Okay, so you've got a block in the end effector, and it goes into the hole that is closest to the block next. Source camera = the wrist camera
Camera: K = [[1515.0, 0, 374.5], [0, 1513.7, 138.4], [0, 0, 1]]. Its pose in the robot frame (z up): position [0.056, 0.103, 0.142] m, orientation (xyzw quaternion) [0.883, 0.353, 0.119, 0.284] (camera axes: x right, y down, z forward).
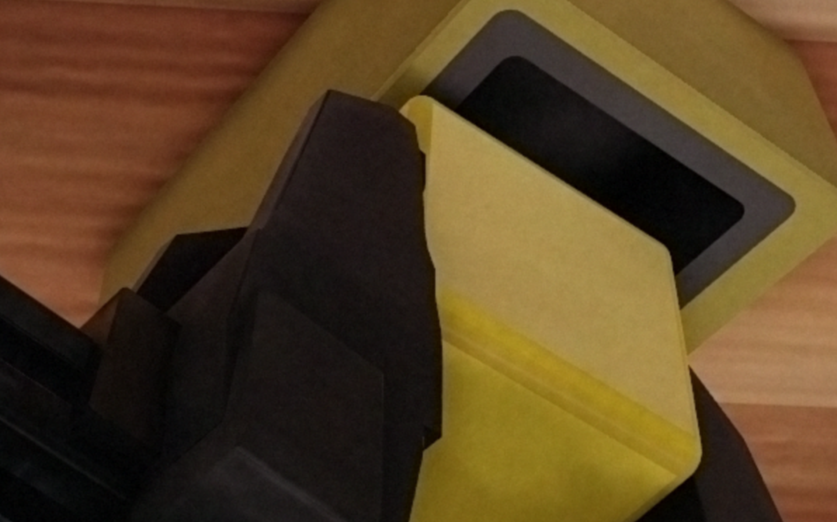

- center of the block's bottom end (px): (459, 259)
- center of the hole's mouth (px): (533, 230)
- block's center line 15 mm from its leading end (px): (454, 364)
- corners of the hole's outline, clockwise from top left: (512, 49), (751, 209), (550, 383), (318, 250)
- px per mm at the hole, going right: 10.2
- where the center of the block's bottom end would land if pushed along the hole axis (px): (456, 231)
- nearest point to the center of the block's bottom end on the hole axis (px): (537, 258)
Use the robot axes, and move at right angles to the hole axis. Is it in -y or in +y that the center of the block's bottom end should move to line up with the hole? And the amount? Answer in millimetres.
5 mm +y
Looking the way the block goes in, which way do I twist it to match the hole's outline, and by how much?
Clockwise, 2.9°
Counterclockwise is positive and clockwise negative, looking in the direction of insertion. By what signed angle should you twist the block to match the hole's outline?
-2.9°
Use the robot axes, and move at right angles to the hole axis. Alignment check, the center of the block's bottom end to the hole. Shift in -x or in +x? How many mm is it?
5 mm +x
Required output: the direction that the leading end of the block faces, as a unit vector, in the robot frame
[0.09, 0.03, -1.00]
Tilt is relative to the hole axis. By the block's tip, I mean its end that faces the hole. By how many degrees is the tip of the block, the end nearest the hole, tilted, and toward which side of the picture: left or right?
4.3° to the right
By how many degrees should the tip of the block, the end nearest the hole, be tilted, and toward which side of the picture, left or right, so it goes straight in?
4.3° to the left
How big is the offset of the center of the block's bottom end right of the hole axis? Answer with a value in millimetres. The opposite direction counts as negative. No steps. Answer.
-7
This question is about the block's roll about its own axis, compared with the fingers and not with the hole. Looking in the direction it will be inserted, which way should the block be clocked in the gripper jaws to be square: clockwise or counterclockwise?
Clockwise
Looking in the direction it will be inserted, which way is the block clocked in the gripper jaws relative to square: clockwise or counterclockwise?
Counterclockwise
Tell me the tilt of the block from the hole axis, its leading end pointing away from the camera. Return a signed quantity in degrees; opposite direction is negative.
2.9
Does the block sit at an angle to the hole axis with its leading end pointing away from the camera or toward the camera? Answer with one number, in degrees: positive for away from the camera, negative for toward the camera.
2.9
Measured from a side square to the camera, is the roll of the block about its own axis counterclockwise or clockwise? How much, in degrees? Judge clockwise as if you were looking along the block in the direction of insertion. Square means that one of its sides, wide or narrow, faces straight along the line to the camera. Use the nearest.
34.6 degrees clockwise
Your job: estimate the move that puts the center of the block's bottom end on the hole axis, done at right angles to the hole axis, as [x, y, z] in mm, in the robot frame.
[5.4, 5.3, 0.0]
